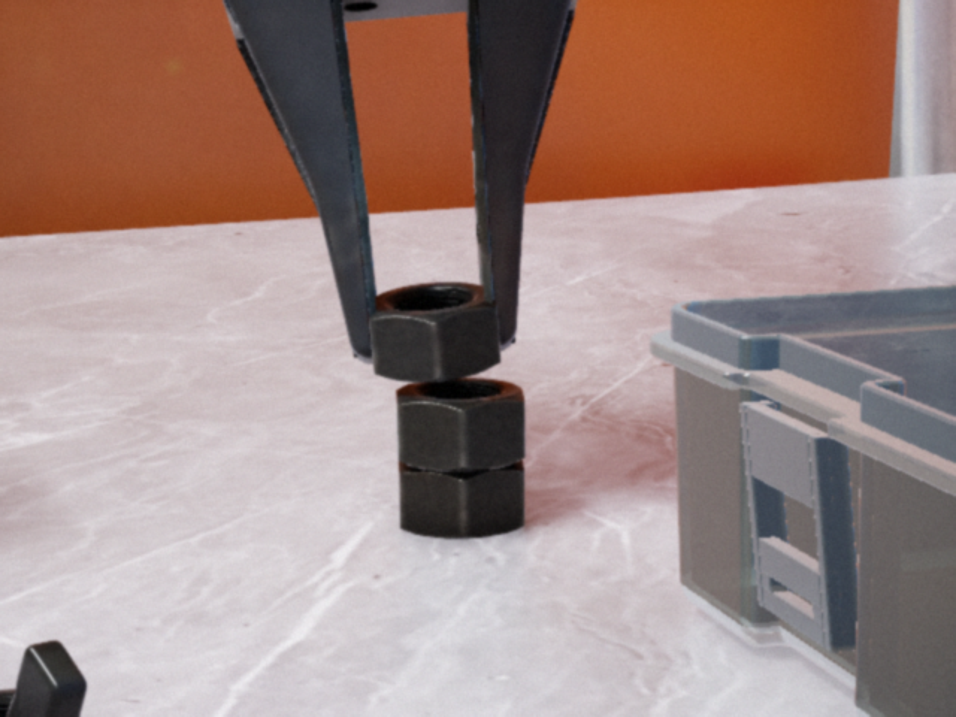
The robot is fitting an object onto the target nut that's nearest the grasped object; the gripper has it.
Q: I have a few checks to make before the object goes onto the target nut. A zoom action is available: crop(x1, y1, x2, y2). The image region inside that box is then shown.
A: crop(250, 190, 590, 530)
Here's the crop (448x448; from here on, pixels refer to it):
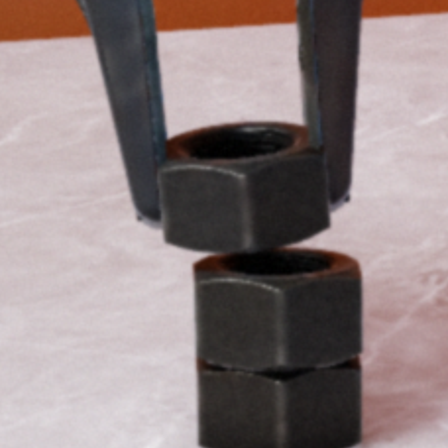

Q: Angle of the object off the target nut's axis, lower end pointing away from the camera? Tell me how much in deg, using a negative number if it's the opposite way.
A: 6

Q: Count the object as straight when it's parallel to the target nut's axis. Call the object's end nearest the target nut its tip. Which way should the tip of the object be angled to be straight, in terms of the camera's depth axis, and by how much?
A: Toward the camera, 6°

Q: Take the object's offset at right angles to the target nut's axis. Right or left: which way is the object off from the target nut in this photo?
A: It's off to the left.

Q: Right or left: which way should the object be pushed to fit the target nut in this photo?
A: It should be pushed to the right.

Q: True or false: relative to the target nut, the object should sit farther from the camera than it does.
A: False

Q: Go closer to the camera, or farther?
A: Closer.

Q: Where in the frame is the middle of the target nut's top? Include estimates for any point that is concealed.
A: (276, 262)

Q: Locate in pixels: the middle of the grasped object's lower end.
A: (246, 229)

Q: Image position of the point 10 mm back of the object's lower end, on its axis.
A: (240, 162)

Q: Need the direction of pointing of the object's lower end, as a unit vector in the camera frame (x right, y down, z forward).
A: [0.08, 0.96, 0.28]

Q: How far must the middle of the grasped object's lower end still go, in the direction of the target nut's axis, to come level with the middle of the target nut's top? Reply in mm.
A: 4.1 mm

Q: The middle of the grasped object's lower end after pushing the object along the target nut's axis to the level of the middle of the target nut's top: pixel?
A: (246, 258)
